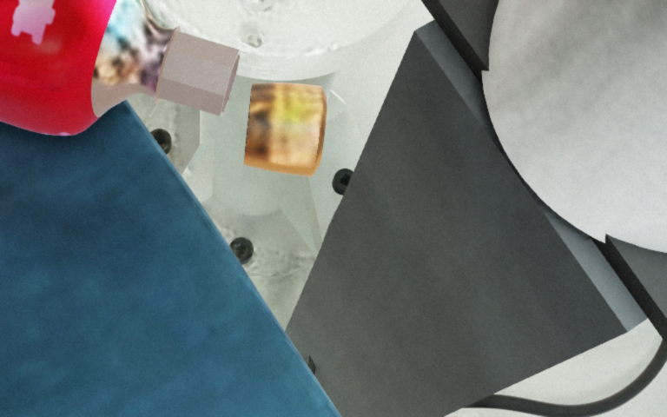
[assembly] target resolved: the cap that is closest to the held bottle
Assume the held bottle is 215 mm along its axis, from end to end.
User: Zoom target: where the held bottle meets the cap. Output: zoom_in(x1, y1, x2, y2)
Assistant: zoom_in(0, 0, 360, 360)
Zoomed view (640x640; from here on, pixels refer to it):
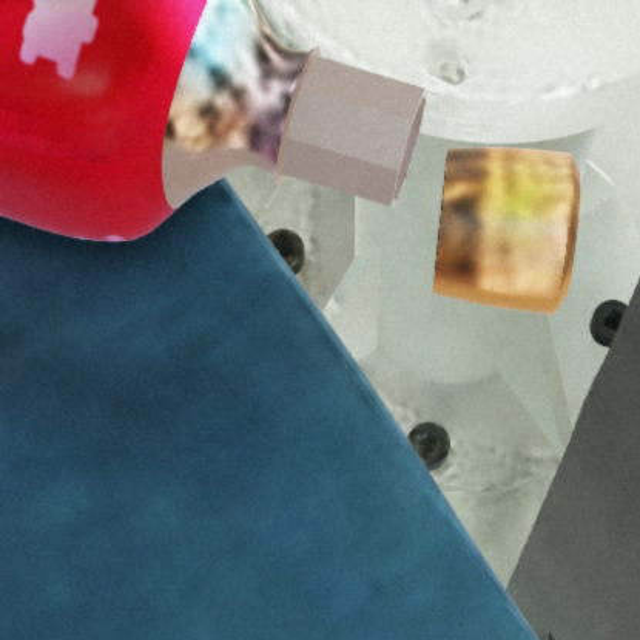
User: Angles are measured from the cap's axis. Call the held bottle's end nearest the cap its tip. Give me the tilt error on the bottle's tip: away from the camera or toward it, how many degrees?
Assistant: Toward the camera, 4°
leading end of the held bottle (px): [410, 149]
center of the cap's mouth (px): [440, 220]
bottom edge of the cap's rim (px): [433, 289]
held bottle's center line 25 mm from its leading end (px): [284, 110]
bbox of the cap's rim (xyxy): [433, 152, 447, 289]
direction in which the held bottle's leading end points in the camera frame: [0.96, 0.29, 0.04]
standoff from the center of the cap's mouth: 7 mm
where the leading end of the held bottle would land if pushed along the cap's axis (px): [446, 153]
